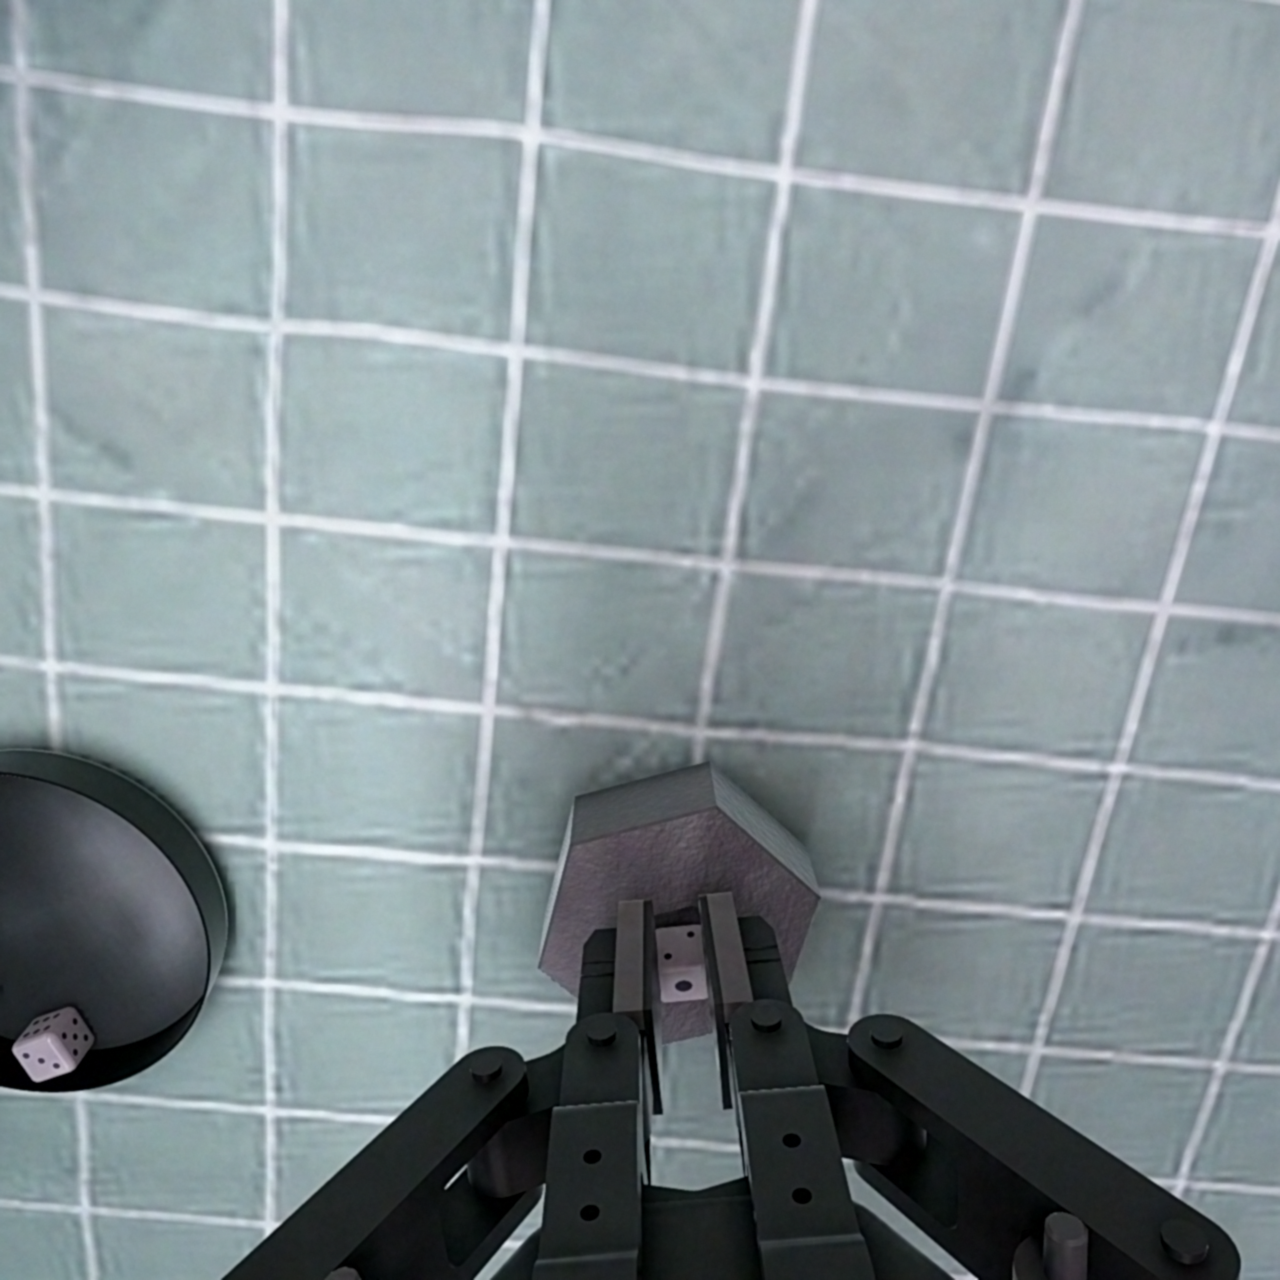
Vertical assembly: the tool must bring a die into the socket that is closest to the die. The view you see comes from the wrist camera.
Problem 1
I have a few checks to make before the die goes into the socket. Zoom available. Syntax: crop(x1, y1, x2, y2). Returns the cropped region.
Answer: crop(620, 880, 740, 1000)
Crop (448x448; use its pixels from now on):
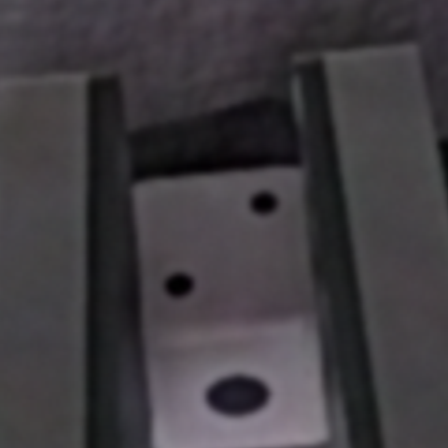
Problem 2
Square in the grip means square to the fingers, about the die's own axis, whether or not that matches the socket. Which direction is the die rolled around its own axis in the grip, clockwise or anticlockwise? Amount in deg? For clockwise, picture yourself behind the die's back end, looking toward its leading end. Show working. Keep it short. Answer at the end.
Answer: Across its leading end, its midline runs from x=124, y=239 to x=322, y=219
Square in the fingers, that would run from x=124, y=237 to x=323, y=220
So it's rolled about 1° anticlockwise
Answer: Anticlockwise, 1°
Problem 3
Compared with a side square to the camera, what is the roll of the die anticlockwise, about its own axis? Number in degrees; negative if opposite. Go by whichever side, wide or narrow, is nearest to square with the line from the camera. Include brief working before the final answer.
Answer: Across its leading end, its midline runs from x=124, y=239 to x=322, y=219
Square to the camera, that would run from x=124, y=237 to x=323, y=221
So it's rolled about 2° anticlockwise
Answer: 2
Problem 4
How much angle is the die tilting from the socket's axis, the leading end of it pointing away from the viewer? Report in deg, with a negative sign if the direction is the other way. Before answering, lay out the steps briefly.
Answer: Leading end at x=223, y=229
10 mm back along its center line: x=235, y=373
If it were straight, that would be at x=231, y=337
The difference has a component of 40.4 px away from the viewer
At about 15.31 px/mm, that's 40.4 / 15.31 = 2.6 mm
Its back end leans asin(2.6 / 10) = 15° that way, so its leading end points toward the viewer
Answer: -15
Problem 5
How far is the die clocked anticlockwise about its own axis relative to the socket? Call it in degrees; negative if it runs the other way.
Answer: -10
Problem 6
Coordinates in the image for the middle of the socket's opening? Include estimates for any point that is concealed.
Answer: x=216, y=204
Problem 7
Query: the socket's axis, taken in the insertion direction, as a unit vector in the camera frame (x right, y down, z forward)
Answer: [-0.01, -0.32, 0.95]
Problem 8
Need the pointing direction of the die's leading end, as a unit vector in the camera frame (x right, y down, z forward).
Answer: [-0.04, -0.56, 0.83]
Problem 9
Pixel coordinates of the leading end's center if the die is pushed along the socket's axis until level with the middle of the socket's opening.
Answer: x=222, y=207
